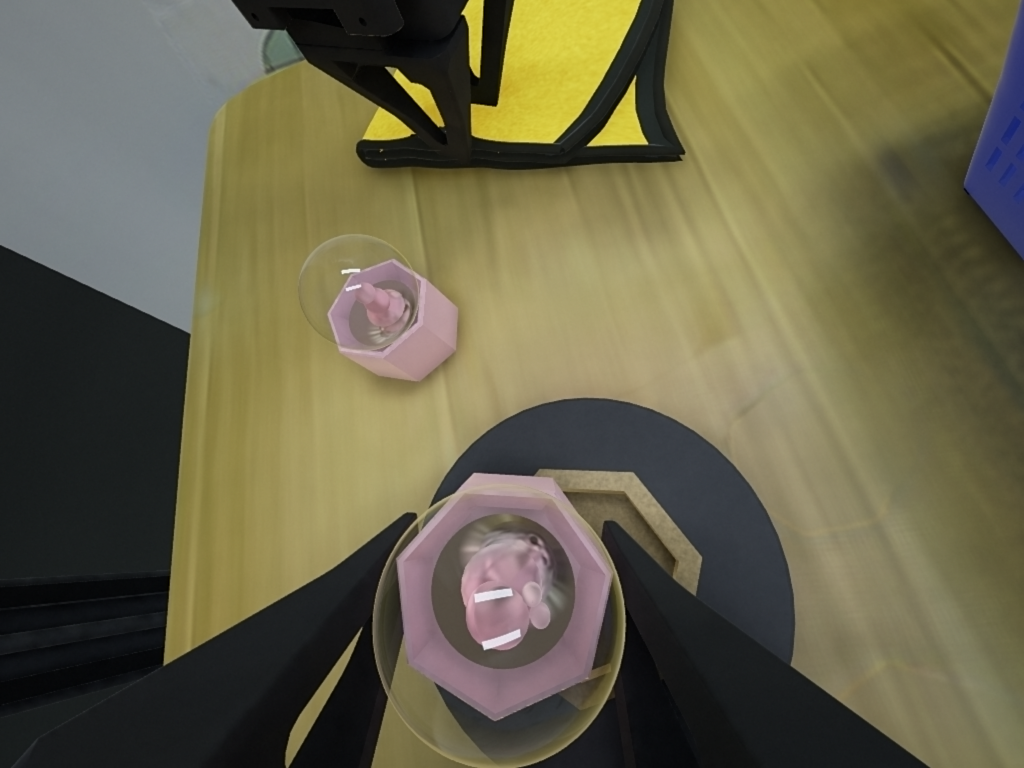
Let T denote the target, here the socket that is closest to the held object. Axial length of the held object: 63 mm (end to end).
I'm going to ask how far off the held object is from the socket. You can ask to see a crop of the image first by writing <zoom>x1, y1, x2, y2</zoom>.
<zoom>170, 138, 800, 768</zoom>
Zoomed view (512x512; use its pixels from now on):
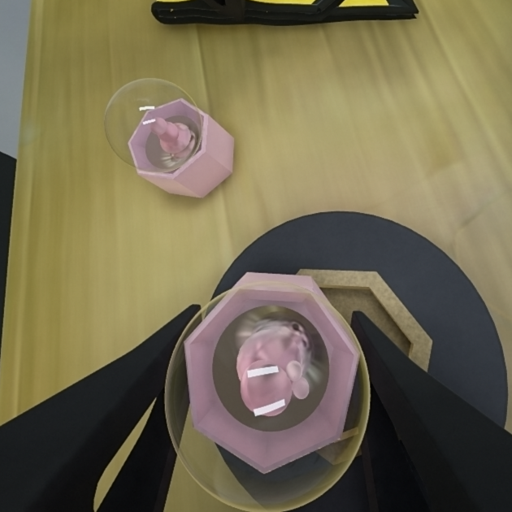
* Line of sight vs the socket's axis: 7°
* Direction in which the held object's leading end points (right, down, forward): [0.02, 0.22, 0.98]
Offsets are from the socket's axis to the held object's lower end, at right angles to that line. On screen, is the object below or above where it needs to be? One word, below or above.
above
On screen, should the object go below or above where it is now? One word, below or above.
below
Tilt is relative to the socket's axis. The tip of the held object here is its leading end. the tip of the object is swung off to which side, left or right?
left
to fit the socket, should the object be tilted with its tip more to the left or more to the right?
right
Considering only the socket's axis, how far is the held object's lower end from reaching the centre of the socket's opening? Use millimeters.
Unclear from nearly end-on: roughly 8 to 23 mm. A side view would help.
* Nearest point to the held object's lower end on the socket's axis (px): (332, 357)
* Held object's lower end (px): (275, 344)
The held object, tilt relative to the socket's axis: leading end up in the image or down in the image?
Up
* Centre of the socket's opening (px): (335, 355)
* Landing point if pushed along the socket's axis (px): (282, 342)
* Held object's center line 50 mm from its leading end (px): (268, 387)
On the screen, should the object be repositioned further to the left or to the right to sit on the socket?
It should be repositioned further to the right.
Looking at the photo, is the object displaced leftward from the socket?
Yes
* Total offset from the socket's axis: 19.3 mm
